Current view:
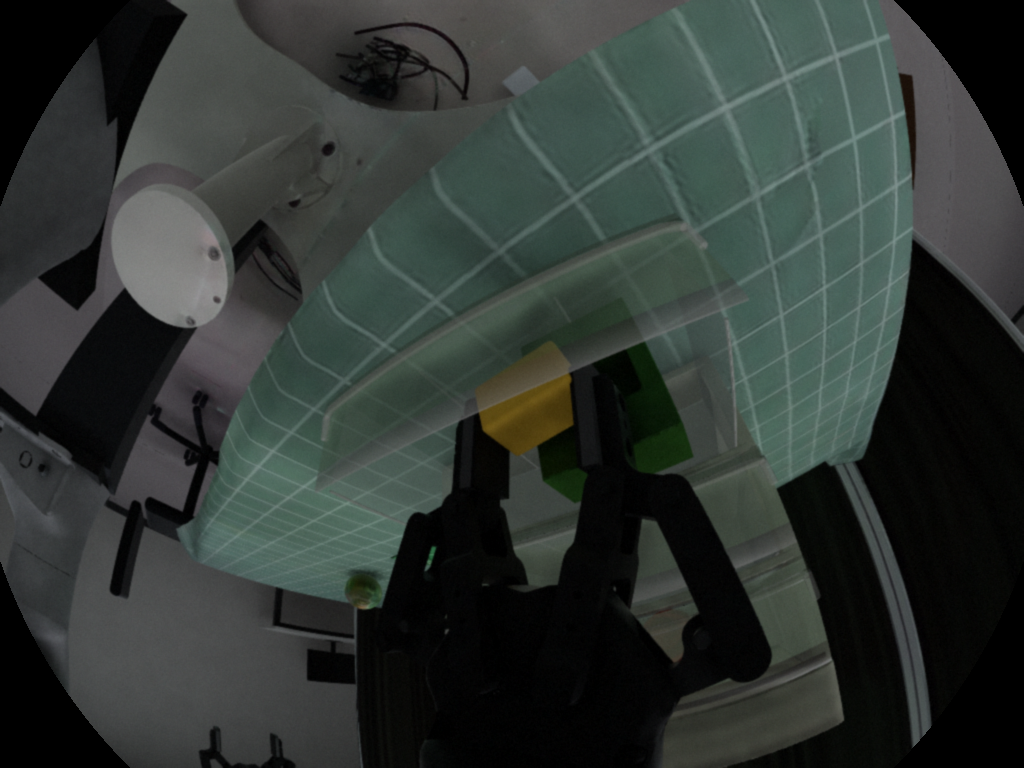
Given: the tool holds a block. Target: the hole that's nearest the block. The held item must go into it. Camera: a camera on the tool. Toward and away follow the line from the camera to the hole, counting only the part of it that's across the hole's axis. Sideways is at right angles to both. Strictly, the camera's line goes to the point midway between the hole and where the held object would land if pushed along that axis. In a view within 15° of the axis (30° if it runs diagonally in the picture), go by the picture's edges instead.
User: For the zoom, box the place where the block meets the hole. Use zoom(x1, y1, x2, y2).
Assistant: zoom(370, 280, 660, 570)
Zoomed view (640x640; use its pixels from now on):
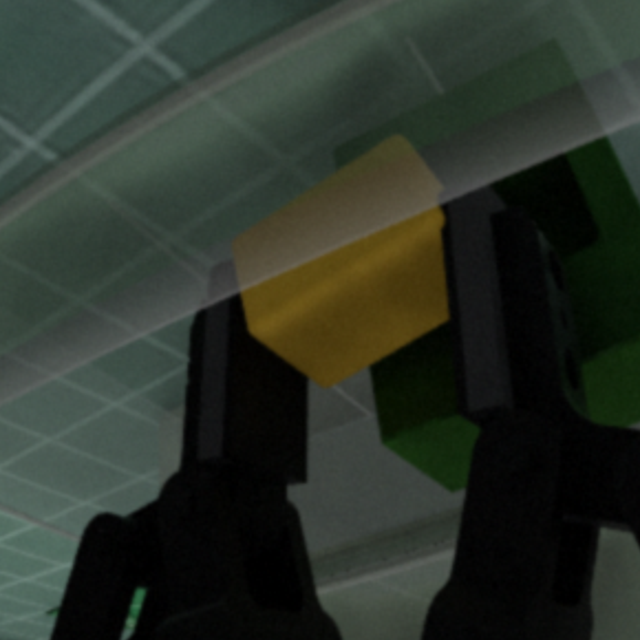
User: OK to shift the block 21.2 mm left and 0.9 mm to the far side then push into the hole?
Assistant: No. That move goes the wrong way. Twist the block 8° clockwise, as seen from its back end. Move the block 21.2 mm right and 0.9 mm to the far side. Then guide it straight in.
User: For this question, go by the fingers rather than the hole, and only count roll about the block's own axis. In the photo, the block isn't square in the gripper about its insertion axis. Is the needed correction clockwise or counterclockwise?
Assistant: Clockwise
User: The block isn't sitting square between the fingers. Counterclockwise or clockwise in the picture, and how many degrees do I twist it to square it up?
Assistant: Clockwise, 19°
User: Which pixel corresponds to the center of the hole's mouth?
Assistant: x=491, y=233
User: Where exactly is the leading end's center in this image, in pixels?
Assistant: x=394, y=298
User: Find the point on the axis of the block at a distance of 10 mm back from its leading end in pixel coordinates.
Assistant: x=366, y=271
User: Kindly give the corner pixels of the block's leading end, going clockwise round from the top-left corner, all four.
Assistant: x=300, y=302, x=458, y=205, x=502, y=293, x=325, y=394
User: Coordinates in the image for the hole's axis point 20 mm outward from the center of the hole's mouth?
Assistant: x=447, y=170
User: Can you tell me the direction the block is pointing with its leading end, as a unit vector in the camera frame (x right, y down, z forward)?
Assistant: [0.54, 0.53, 0.66]
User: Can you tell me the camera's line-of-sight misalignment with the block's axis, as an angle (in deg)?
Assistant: 41°
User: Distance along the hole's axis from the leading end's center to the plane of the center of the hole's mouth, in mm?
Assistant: 4.4 mm
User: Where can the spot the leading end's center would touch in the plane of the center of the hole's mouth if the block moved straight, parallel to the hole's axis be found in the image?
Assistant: x=404, y=309
